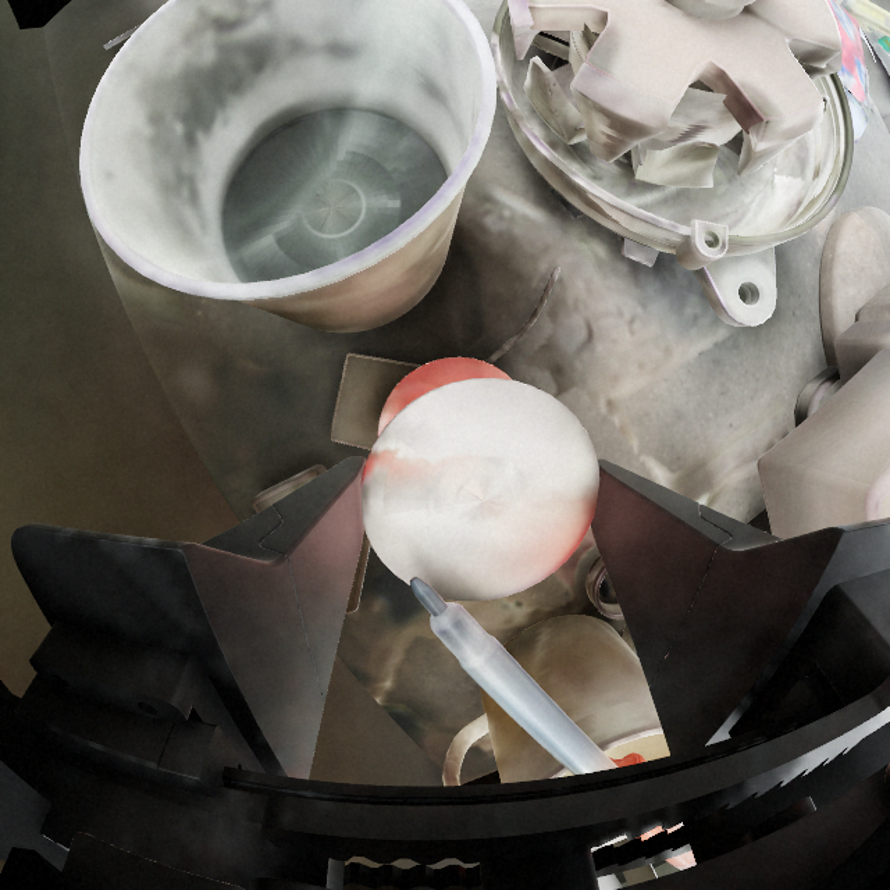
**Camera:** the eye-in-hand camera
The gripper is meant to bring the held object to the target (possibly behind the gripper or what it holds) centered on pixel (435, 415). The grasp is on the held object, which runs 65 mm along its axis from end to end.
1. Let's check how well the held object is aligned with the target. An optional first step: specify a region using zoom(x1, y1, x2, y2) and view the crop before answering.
zoom(180, 170, 670, 660)
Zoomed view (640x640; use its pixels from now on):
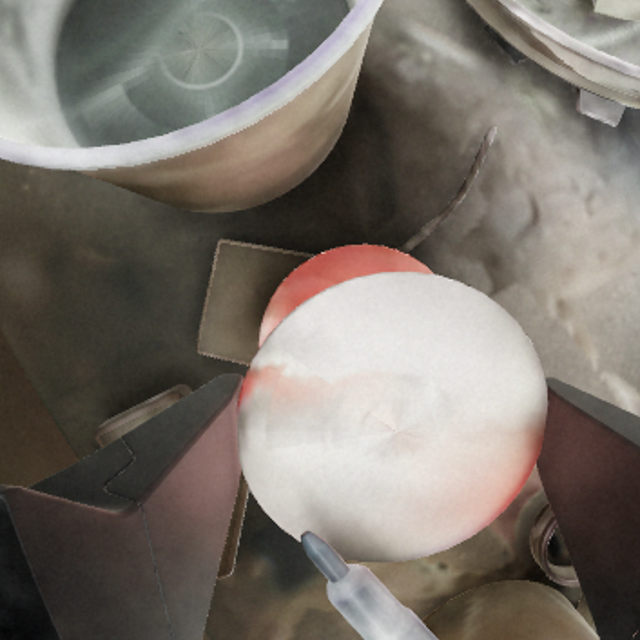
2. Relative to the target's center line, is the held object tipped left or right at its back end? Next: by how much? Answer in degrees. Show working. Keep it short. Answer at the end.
Leading end at (360, 343)
50 mm back along its center line: (381, 403)
If it were straight, that would be at (385, 380)
The difference has a component of 3.8 px left
At about 5.03 px/mm, that's 3.8 / 5.03 = 0.8 mm
Its back end leans asin(0.8 / 50) = 1° that way, so its leading end points right
Answer: left, 1°
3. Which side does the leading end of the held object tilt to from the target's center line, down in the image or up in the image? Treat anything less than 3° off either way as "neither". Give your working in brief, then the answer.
Leading end at (360, 343)
50 mm back along its center line: (381, 403)
If it were straight, that would be at (385, 380)
The difference has a component of 23.1 px down in the image
At about 4.94 px/mm, that's 23.1 / 4.94 = 4.7 mm
Its back end leans asin(4.7 / 50) = 5° that way, so its leading end points up in the image
Answer: up
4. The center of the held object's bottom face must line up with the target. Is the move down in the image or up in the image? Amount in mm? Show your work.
Leading end at (360, 343), target at (334, 320)
Gap along the axis ≈ 8.4 mm
Pushed straight on, it lands at (357, 339)
Its miss has a component of 18.5 px down in the image
Scale that way ≈ 3.4 px/mm
Offset = 18.5 / 3.4 = 5.4 mm
Answer: up, 5.4 mm
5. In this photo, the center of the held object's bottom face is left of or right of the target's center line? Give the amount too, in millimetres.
right, 6.7 mm
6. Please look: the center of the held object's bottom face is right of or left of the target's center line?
right
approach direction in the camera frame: [-0.08, -0.17, 0.98]
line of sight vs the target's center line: 7°
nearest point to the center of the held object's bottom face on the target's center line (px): (335, 324)
